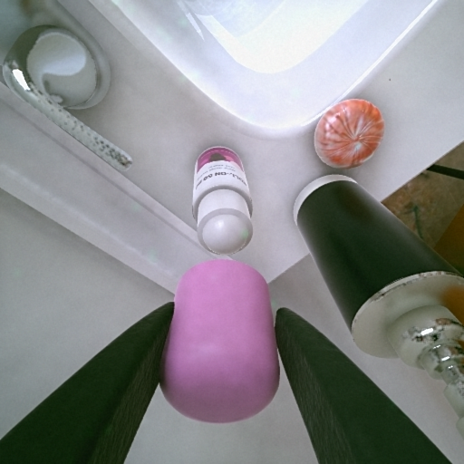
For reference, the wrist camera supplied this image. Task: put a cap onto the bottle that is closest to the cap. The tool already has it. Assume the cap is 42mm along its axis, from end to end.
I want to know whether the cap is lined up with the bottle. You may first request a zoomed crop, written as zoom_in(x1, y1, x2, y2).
zoom_in(150, 220, 340, 410)
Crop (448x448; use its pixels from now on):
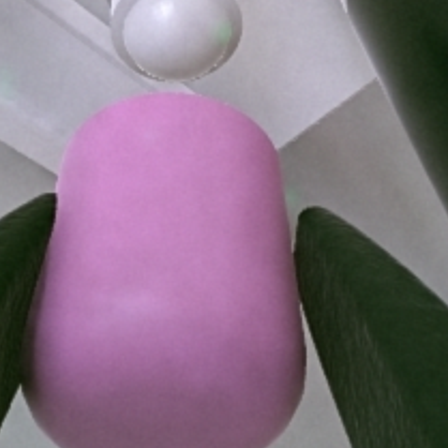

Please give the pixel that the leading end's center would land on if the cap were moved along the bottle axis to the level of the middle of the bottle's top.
(163, 53)

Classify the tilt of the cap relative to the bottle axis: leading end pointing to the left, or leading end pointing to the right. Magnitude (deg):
Right, 4°

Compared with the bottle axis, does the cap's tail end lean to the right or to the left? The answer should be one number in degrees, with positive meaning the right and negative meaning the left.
-4

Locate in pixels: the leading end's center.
(171, 178)

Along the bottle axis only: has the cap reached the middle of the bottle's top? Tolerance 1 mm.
No

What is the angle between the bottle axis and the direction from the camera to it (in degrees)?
36°

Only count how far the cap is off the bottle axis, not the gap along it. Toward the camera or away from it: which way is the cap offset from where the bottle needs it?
Toward

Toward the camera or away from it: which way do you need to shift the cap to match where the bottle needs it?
Away

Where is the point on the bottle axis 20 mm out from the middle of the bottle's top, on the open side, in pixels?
(186, 119)

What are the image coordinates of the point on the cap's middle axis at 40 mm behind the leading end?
(161, 423)

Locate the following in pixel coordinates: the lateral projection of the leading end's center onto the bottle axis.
(192, 183)
